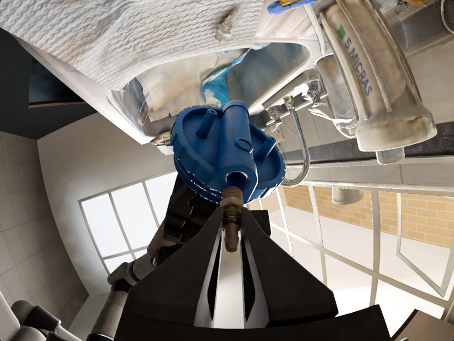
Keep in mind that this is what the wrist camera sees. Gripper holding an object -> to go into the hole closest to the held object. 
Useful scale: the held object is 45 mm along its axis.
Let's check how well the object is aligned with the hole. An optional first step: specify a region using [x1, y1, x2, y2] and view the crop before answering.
[180, 140, 310, 270]
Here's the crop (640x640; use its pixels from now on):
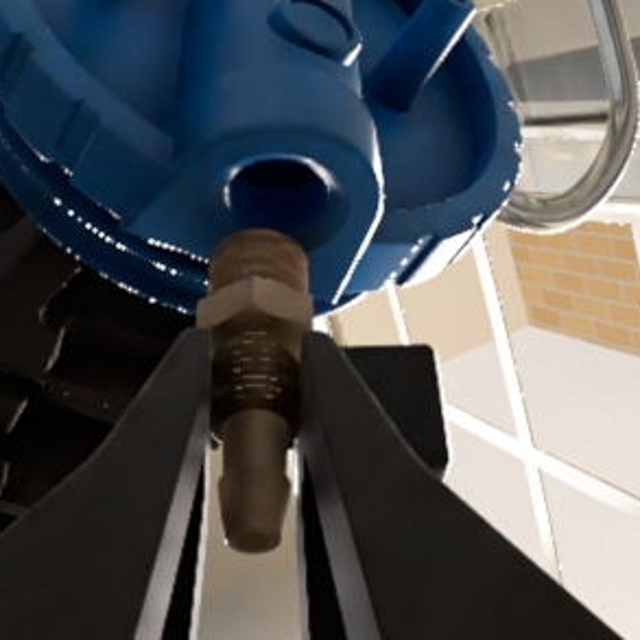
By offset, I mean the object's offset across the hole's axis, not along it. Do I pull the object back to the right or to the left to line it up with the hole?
right
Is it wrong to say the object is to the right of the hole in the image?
Yes
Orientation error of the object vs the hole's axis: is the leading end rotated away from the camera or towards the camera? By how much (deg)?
7° away
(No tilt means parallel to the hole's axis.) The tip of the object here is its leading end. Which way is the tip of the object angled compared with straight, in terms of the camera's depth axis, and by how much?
Away from the camera, 7°
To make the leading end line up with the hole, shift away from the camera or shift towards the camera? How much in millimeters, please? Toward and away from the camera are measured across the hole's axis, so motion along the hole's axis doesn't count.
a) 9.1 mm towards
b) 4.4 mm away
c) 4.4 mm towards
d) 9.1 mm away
a
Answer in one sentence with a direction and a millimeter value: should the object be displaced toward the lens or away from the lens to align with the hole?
It should be displaced 9.1 mm toward the lens.
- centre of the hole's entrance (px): (276, 207)
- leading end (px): (258, 262)
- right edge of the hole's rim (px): (342, 208)
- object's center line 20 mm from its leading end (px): (256, 371)
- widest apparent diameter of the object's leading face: 97 px
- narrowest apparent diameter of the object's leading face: 72 px
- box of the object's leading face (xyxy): [209, 225, 306, 297]
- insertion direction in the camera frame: [0.03, -0.66, 0.75]
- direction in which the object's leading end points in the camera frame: [0.03, -0.57, 0.82]
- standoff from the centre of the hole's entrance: 1.7 mm
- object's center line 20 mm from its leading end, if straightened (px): (255, 382)
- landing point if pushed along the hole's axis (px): (258, 253)
